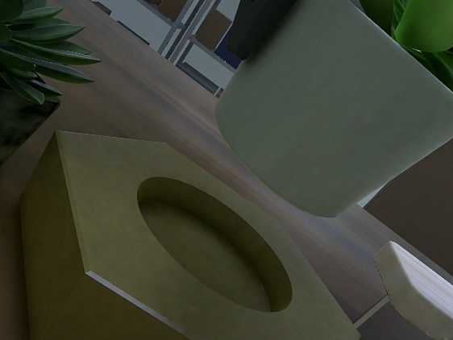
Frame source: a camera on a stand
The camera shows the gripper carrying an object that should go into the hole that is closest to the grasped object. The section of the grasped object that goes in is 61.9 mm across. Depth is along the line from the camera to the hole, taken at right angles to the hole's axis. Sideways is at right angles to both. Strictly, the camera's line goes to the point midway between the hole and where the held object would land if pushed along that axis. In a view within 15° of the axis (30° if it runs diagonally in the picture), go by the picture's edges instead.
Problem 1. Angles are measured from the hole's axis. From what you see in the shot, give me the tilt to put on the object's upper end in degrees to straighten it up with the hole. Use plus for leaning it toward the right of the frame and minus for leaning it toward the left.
-4.0°
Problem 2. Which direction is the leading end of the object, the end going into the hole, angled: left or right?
left
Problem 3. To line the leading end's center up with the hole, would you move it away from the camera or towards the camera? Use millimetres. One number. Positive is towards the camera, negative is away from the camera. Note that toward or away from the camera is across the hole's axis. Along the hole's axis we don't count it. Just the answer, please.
18.9
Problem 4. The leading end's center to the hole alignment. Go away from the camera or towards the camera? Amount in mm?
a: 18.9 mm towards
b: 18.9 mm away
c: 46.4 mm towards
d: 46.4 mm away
a
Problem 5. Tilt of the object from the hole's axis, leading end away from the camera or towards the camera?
away
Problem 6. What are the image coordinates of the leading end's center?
[276, 159]
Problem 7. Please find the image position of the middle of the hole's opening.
[217, 237]
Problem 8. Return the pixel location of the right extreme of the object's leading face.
[336, 213]
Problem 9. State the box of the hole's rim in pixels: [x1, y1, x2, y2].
[137, 176, 292, 312]
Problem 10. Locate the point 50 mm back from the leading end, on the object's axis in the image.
[388, 41]
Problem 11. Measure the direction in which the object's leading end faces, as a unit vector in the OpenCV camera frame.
[-0.56, 0.63, 0.54]
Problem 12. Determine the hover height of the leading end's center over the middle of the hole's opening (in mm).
30.8 mm
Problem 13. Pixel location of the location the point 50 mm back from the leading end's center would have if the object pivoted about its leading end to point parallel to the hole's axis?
[378, 35]
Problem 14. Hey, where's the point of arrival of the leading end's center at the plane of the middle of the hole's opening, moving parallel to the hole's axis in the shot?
[225, 220]
